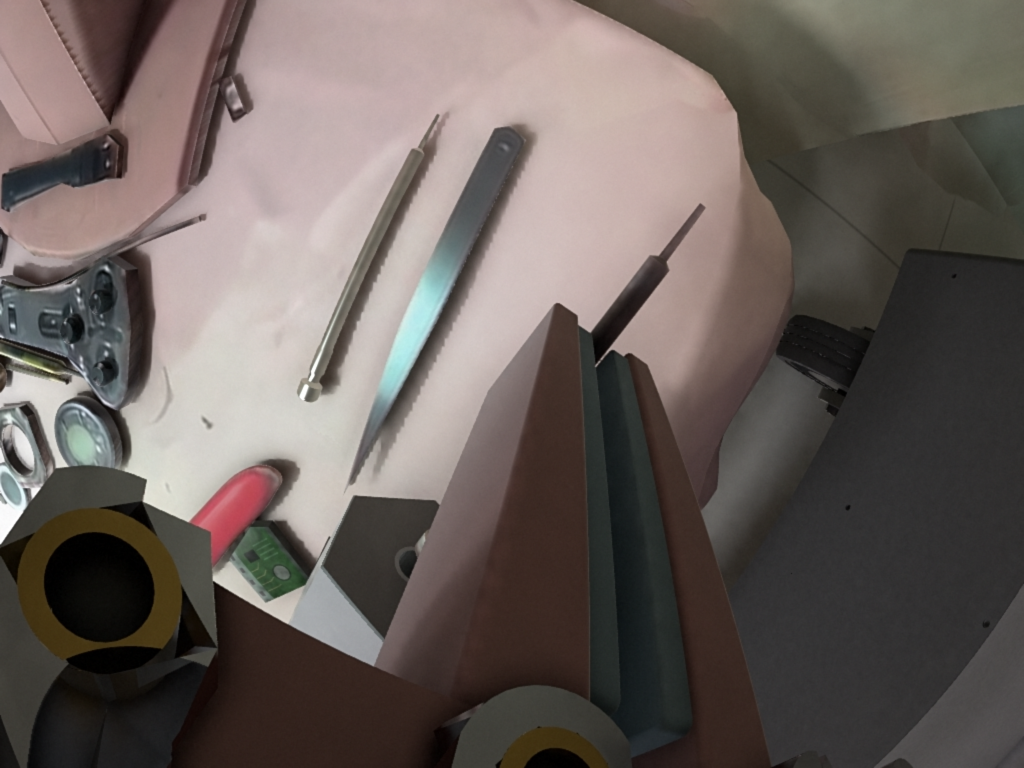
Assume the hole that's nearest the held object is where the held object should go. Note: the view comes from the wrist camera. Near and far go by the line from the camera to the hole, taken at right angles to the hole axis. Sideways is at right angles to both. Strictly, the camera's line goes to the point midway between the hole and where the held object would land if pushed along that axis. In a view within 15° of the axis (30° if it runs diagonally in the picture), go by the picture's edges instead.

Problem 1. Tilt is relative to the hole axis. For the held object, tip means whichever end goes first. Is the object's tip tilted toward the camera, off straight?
Yes.
